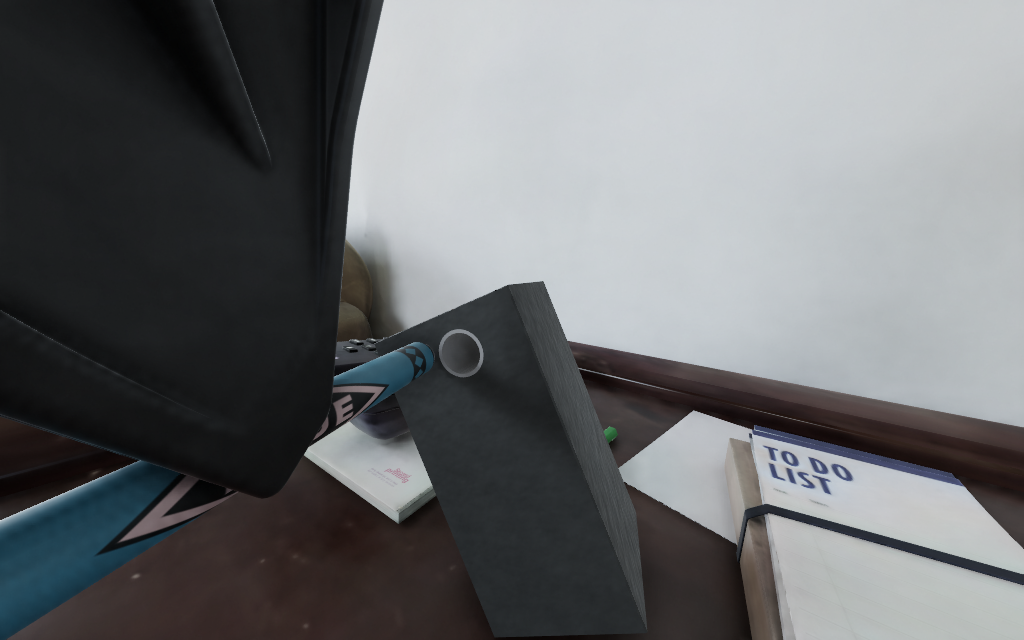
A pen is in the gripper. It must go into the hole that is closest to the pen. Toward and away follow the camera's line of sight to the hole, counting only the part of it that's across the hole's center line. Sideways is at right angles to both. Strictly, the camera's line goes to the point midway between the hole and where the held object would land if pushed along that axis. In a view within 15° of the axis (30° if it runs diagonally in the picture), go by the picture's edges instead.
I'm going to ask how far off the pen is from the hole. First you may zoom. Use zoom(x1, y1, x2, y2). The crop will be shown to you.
zoom(330, 270, 510, 450)
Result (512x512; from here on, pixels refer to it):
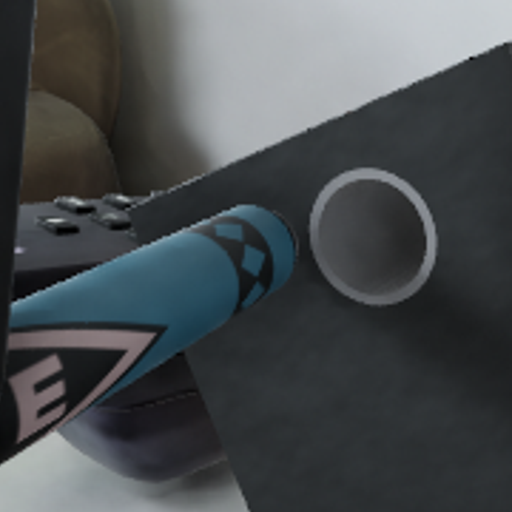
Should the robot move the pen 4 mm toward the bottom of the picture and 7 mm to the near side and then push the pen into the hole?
Not yet. Tilt the pen's tail end 3° toward the top of the picture, pivoting on its leading end. Then make that move, and guide it straight in.
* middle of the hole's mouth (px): (371,237)
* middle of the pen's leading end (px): (271,241)
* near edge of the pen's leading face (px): (301,226)
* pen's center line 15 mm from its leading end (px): (166,297)
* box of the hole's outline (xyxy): [318, 179, 426, 295]
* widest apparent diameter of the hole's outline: 119 px
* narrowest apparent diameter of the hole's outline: 104 px
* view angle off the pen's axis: 34°
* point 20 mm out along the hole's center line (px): (243,304)
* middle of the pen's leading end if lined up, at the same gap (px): (351,248)
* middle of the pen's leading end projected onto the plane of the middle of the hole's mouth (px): (294,231)
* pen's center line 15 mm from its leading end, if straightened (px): (158,289)
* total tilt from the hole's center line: 3°
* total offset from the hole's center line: 8 mm
